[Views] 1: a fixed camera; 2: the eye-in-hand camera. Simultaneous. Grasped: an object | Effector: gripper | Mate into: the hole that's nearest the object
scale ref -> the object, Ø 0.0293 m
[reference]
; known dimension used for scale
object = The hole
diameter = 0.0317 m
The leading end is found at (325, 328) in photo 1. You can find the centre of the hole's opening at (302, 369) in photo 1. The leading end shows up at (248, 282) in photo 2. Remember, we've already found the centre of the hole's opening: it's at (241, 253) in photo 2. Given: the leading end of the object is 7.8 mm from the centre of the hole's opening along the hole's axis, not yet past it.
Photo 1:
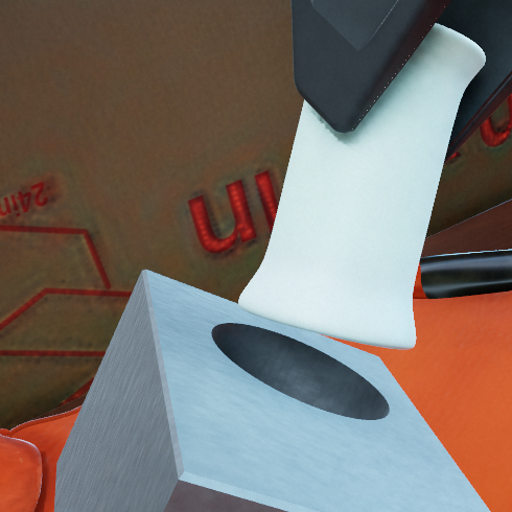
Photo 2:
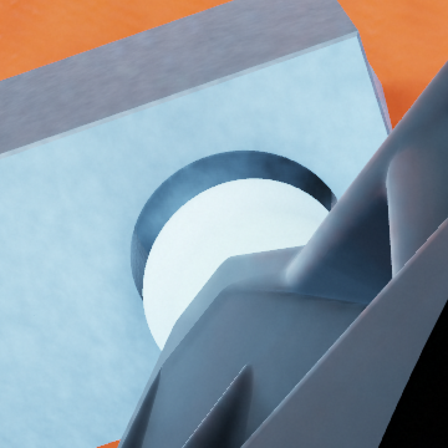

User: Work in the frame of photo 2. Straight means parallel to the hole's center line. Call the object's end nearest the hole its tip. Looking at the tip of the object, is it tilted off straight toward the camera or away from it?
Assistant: Away
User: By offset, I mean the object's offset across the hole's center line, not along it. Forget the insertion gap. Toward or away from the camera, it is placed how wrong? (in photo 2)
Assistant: Too far away from the camera
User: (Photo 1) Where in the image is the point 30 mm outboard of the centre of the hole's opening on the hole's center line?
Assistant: (381, 204)
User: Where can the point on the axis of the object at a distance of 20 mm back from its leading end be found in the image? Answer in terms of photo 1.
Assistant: (355, 209)
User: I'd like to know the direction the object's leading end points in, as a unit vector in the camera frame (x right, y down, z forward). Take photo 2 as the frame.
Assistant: [-0.27, -0.10, 0.96]
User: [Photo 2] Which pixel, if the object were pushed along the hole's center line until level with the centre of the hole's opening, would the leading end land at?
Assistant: (243, 257)
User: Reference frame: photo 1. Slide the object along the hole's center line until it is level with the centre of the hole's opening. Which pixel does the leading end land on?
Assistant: (305, 370)
